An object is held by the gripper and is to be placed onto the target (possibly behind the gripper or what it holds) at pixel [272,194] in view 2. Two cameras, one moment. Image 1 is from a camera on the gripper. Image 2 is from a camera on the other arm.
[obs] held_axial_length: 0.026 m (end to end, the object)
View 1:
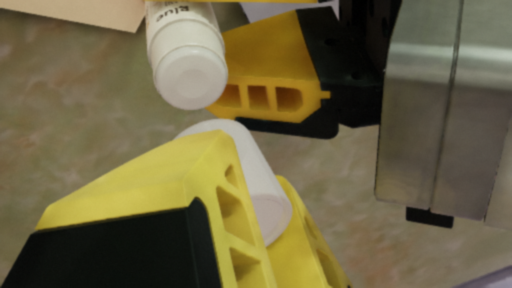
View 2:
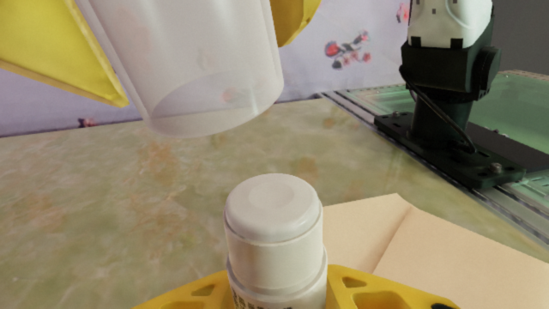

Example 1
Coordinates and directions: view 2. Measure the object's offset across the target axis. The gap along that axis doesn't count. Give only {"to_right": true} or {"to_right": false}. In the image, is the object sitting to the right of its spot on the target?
{"to_right": false}
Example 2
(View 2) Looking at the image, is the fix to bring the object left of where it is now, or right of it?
The fix is to bring it right.
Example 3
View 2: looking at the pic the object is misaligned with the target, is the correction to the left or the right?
to the right
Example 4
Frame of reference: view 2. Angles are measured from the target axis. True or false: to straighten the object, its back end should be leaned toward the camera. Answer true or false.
false
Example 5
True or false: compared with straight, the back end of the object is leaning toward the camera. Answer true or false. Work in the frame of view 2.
true
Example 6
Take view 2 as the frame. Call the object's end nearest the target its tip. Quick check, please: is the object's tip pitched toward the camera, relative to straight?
No
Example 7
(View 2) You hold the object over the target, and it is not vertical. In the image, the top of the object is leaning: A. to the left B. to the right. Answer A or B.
A
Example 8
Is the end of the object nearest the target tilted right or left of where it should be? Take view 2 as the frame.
right
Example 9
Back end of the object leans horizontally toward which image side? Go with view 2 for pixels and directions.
Left
